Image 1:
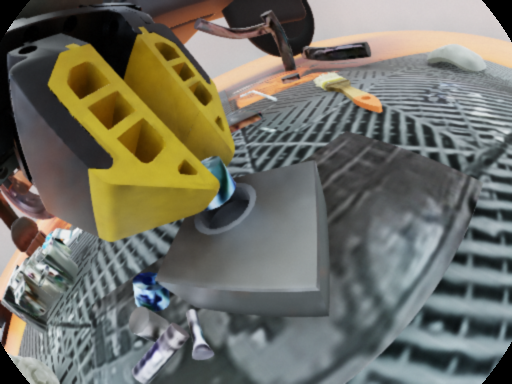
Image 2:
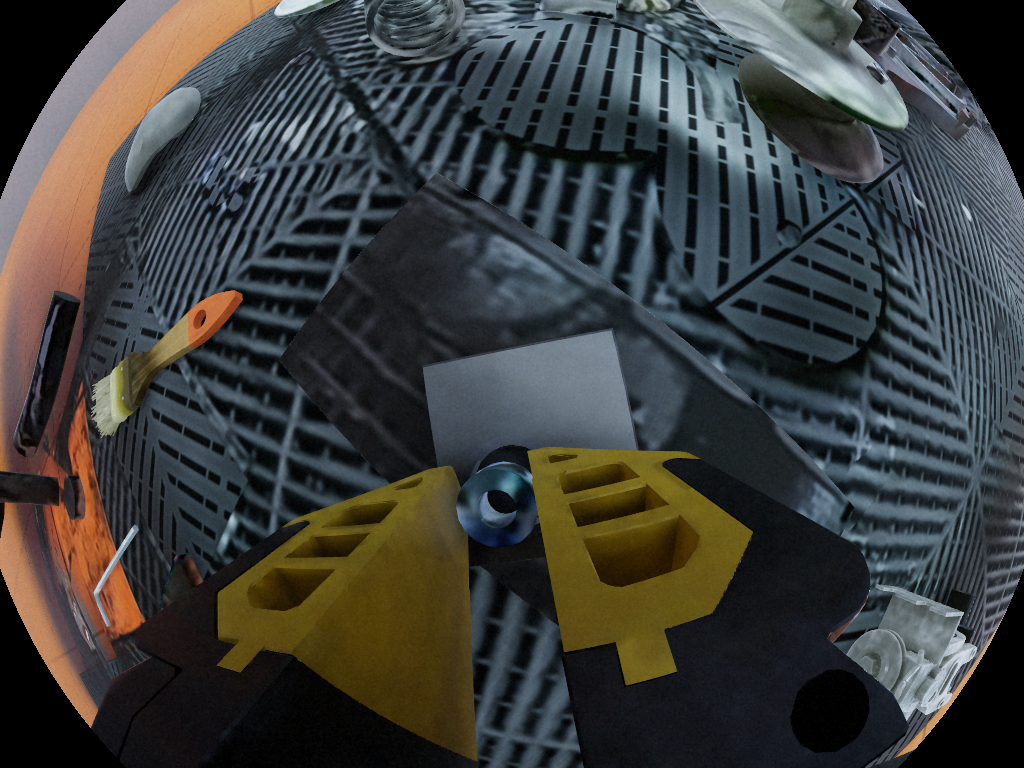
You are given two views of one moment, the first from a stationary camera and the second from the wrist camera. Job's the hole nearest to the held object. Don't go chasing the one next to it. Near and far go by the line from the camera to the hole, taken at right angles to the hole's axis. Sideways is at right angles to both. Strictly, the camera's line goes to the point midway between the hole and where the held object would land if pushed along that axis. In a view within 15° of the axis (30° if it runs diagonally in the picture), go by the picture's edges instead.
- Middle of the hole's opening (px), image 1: (223, 206)
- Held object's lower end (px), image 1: (217, 196)
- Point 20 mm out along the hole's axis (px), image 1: (197, 167)
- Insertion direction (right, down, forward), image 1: [0.38, 0.72, 0.58]
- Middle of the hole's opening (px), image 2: (512, 488)
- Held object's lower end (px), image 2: (505, 496)
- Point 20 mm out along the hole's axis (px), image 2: (502, 502)
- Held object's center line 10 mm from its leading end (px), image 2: (498, 505)
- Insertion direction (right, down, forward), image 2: [0.10, 0.13, 0.99]
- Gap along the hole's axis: 4.7 mm
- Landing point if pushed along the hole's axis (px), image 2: (507, 493)
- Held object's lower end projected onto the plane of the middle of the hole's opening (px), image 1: (222, 204)

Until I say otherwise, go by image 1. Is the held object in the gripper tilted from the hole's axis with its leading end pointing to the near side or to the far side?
Near side

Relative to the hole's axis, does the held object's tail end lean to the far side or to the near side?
Far side

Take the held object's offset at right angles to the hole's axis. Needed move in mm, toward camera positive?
1.8 mm

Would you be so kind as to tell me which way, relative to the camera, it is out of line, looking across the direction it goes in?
Away from the camera
